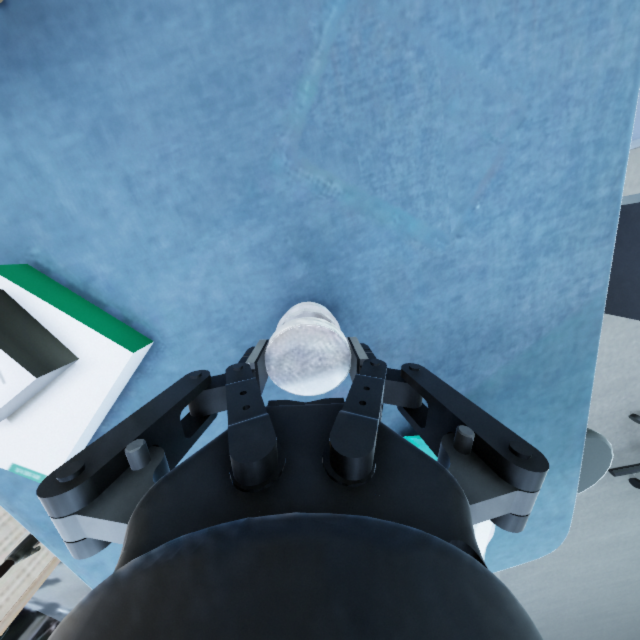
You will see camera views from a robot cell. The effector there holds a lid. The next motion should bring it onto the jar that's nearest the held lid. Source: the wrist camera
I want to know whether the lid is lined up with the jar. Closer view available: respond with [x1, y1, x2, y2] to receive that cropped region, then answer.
[230, 280, 370, 420]
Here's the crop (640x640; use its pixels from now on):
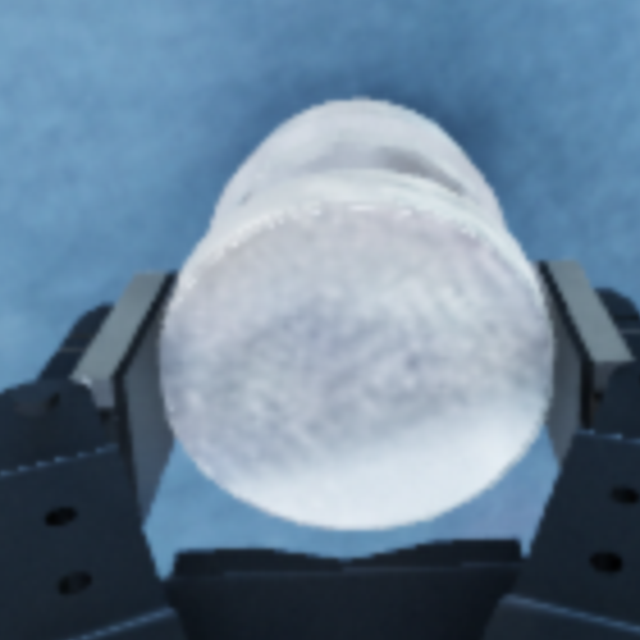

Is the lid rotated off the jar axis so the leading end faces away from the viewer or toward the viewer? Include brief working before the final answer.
Leading end at (359, 336)
10 mm back along its center line: (358, 375)
If it were straight, that would be at (358, 368)
The difference has a component of 7.4 px away from the viewer
At about 6.3 px/mm, that's 7.4 / 6.3 = 1.2 mm
Its back end leans asin(1.2 / 10) = 7° that way, so its leading end points toward the viewer
Final answer: toward

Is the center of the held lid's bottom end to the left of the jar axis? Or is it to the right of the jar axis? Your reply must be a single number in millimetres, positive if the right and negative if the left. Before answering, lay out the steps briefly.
Leading end at (359, 336), jar at (359, 279)
Gap along the axis ≈ 21.4 mm
Pushed straight on, it lands at (360, 280)
Its miss has a component of 1.1 px to the right
Scale that way ≈ 5.78 px/mm
Offset = 1.1 / 5.78 = 0.2 mm
Final answer: 0.2

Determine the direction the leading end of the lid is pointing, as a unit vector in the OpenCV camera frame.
[-0.04, -0.41, 0.91]

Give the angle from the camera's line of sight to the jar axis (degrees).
23 deg

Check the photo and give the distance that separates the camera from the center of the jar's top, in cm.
16.7 cm

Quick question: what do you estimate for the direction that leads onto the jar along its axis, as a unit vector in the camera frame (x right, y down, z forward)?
[-0.04, -0.30, 0.95]

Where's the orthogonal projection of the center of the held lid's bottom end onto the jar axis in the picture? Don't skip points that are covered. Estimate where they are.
(357, 335)
